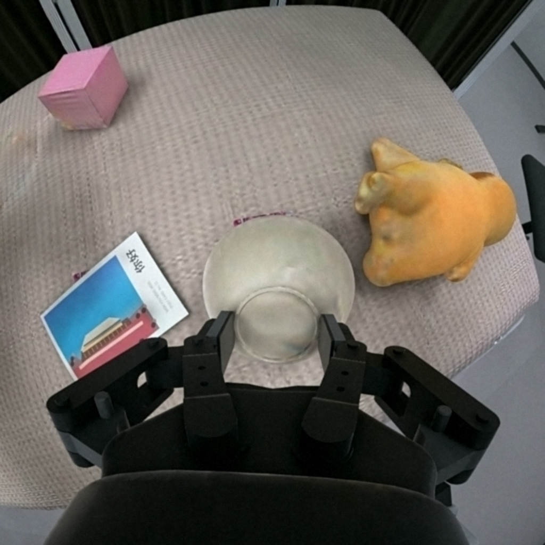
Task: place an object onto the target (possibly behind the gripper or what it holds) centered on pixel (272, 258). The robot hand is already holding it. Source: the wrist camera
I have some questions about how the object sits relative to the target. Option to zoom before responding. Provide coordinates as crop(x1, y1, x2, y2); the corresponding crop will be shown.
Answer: crop(110, 160, 420, 470)
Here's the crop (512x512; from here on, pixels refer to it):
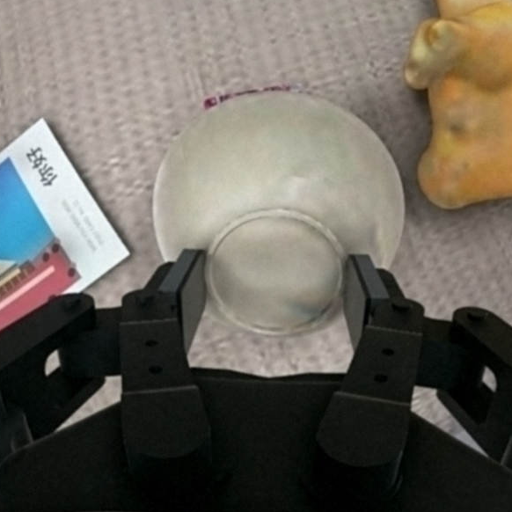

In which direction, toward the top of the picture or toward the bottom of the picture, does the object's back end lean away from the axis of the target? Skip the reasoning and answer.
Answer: down

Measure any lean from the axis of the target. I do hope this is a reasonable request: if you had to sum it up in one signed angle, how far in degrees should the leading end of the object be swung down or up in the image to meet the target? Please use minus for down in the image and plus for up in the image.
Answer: -25°

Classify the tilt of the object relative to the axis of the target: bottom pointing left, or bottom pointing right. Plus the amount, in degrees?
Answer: 8 degrees right

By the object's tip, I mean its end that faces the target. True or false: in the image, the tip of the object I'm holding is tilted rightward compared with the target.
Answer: True

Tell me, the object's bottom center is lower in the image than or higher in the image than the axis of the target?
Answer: lower

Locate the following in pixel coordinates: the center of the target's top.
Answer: (268, 162)

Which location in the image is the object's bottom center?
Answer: (278, 216)

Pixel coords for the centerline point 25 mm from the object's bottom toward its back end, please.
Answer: (277, 237)

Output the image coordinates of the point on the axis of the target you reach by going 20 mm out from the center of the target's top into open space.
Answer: (273, 155)

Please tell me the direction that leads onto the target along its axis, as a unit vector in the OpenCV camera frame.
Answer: [-0.12, 0.14, 0.98]

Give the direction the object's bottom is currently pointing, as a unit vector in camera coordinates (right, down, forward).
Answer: [0.04, -0.29, 0.96]

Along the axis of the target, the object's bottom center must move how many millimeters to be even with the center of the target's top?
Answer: Unclear from nearly end-on: probably 25 to 52 mm. A look from the side would settle it.

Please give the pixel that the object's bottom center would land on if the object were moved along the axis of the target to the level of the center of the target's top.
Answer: (267, 222)
